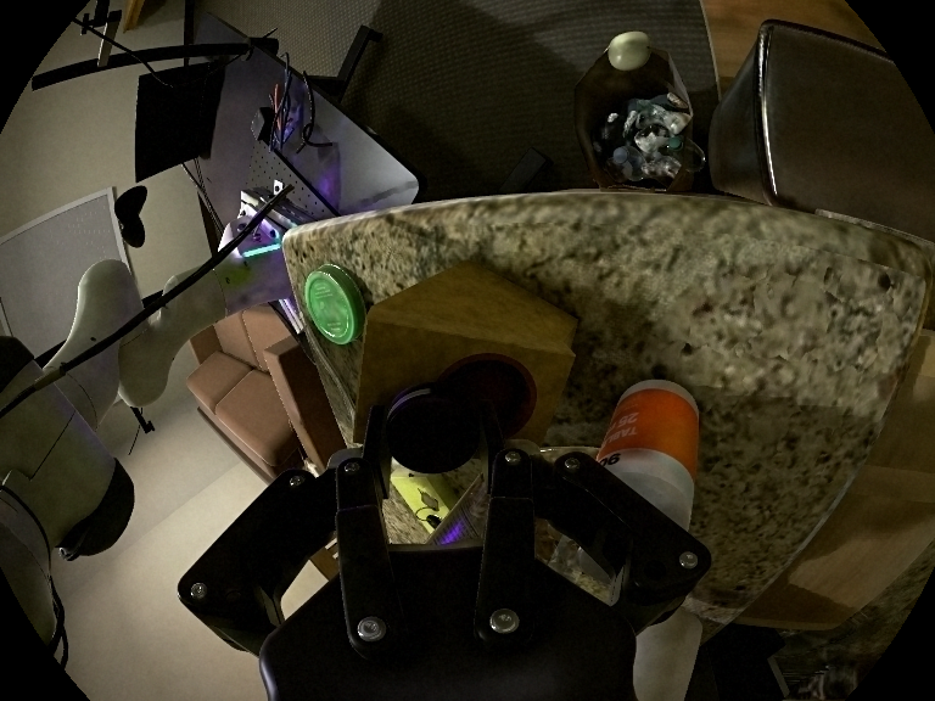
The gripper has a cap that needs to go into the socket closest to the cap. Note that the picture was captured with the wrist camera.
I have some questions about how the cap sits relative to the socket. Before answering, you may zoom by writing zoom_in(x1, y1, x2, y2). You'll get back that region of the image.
zoom_in(290, 280, 570, 560)
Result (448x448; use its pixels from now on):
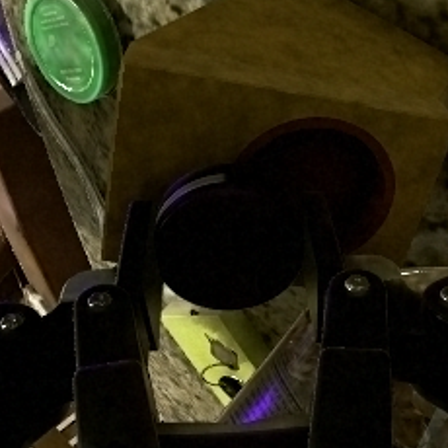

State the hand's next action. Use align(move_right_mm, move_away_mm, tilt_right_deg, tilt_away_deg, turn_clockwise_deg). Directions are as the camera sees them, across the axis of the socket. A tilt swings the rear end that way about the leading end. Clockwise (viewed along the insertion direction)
align(24.1, -4.5, 0, 0, 0)
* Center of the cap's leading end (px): (227, 225)
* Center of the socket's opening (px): (311, 196)
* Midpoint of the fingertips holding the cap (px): (228, 223)
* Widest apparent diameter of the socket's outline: 152 px
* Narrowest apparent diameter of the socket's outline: 127 px
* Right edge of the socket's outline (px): (385, 183)
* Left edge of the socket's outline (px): (236, 209)
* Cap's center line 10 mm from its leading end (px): (228, 246)
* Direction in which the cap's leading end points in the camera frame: [-0.11, -0.39, 0.91]
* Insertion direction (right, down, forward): [-0.11, -0.39, 0.91]
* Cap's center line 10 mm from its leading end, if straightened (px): (229, 246)
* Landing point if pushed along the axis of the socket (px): (227, 224)
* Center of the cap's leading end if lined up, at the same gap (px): (311, 198)
